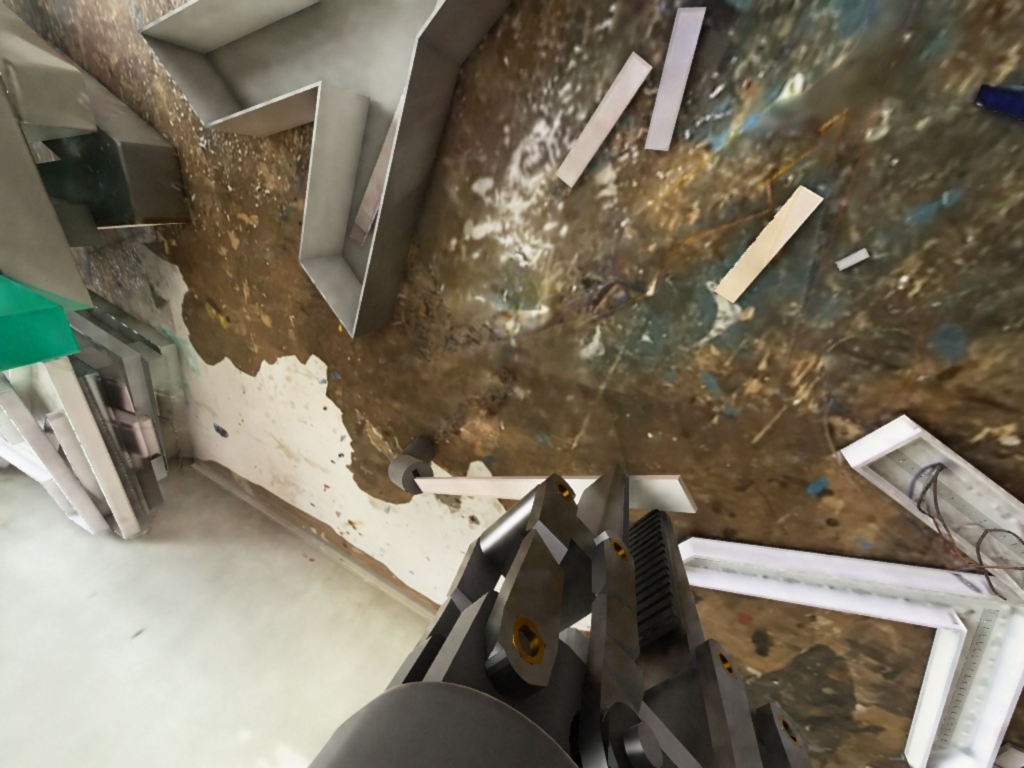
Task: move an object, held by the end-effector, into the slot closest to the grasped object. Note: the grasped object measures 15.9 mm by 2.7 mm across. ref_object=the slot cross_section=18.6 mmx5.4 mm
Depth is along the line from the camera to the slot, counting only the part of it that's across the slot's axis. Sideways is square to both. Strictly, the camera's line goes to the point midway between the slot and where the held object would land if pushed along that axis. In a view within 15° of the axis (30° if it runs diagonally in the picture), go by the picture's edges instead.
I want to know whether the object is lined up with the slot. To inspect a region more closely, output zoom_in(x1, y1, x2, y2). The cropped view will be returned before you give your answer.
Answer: zoom_in(360, 450, 460, 550)
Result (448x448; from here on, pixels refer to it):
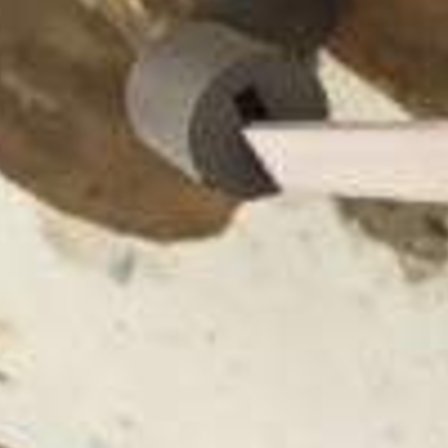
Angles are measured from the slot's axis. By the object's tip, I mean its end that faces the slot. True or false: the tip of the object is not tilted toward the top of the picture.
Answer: True
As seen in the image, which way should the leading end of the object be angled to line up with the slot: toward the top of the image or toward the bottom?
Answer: top
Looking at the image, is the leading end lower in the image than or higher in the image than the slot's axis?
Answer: Lower
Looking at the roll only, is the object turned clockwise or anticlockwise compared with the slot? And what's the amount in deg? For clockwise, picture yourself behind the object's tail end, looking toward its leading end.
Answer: 4° anticlockwise
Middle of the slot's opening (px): (260,126)
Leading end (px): (267,156)
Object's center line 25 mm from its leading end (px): (314,157)
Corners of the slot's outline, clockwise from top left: (231,97), (252,83), (289,154), (268,168)
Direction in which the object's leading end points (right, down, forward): [-0.58, 0.20, 0.79]
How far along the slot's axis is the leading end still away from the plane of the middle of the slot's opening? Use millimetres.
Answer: Can't tell exactly at this size: about 6 to 45 mm. A closer look would help.
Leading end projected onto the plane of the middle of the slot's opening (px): (250,145)
